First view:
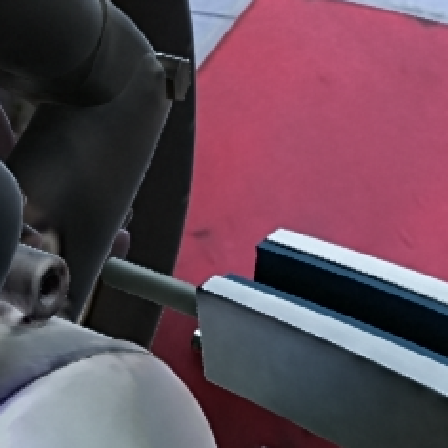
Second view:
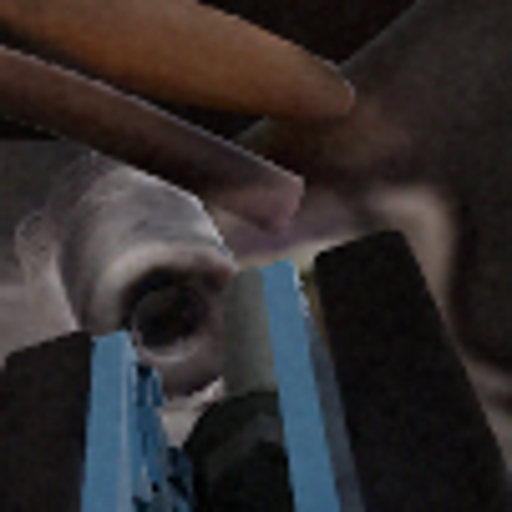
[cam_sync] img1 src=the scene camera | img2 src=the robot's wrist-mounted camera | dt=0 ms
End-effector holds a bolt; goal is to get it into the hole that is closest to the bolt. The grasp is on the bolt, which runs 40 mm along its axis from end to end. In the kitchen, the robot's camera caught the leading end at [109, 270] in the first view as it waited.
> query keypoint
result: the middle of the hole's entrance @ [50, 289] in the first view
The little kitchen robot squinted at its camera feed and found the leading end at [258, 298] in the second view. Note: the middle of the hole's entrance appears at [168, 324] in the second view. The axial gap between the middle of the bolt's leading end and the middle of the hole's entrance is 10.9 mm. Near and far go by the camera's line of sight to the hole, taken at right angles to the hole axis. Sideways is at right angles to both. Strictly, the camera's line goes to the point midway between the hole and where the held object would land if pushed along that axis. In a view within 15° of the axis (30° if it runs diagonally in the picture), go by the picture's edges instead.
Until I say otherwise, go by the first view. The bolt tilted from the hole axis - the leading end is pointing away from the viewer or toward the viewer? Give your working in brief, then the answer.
If it were straight, the bolt would be seen about 60° from end-on
It's seen about 49° from end-on
Its rear end leans 60 - 49 = 11° toward the viewer, so its leading end points away from the viewer
Answer: Away
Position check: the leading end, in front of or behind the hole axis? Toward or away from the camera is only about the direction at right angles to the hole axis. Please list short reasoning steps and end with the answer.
The first view: leading end at [109, 270], hole at [50, 289]
The second view: leading end at [258, 298], hole at [168, 324]
Let g be the gap along the axis, d the offset away from the first view's camera, and s the offset downward in the first view
s ≈ -8.2 mm
In the first view it looks 10.3 mm out along the axis: 0.84 g + 0.55 d + 0.01 s = 10.3
In the second view it looks 7.4 mm across the axis (right is positive): 0.73 d - 0.69 s = 7.4
Solving: g = 10.8 mm, d = 2.4 mm
Answer: Behind
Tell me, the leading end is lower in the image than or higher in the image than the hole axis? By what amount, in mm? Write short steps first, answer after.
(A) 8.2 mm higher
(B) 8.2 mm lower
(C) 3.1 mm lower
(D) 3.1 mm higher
Leading end at [109, 270], hole at [50, 289]
Gap along the axis ≈ 10.9 mm
Pushed straight in, it lands at [67, 256]
Its miss has a component of 37.4 px toward the top of the picture
Scale that way ≈ 4.57 px/mm
Offset = 37.4 / 4.57 = 8.2 mm
Answer: A
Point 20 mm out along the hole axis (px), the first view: [127, 319]
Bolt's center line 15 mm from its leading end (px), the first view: [162, 289]
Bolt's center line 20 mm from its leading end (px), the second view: [265, 390]
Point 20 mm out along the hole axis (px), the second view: [212, 428]
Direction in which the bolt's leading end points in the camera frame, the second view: [-0.03, -0.28, 0.96]
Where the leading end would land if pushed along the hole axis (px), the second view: [231, 248]
